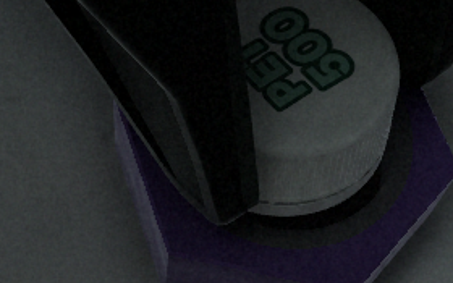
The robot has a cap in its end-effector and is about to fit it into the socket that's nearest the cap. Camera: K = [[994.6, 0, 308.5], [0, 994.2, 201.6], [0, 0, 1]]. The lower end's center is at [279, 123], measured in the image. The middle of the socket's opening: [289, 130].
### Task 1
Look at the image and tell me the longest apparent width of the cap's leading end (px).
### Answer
215

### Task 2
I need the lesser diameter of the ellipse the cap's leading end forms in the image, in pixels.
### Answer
175

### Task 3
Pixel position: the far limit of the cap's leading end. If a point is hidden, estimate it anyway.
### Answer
[304, 43]

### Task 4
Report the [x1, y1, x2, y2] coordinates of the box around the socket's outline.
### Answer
[181, 39, 394, 230]

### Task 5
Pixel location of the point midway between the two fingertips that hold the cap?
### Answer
[262, 85]

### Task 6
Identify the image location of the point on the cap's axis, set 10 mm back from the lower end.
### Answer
[284, 80]

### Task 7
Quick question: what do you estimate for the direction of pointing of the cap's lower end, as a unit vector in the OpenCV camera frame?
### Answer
[-0.09, 0.51, 0.86]

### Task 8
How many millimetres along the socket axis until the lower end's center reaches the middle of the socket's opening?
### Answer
3.7 mm

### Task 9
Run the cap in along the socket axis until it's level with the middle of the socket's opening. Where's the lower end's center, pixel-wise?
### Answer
[276, 135]

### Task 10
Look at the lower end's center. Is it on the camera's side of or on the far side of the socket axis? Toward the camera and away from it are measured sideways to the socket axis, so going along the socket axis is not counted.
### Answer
Camera's side

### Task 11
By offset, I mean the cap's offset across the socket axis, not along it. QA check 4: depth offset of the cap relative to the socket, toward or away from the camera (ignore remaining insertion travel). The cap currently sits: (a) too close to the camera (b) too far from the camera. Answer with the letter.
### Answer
a

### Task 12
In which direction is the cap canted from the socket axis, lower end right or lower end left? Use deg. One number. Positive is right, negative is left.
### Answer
6

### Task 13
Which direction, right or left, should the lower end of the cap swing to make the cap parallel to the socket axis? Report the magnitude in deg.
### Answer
6° left

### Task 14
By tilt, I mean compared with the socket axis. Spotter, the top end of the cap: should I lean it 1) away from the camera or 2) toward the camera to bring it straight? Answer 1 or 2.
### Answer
2

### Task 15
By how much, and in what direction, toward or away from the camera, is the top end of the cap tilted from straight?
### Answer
5° away from the camera

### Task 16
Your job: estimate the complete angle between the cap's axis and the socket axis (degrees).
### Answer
8
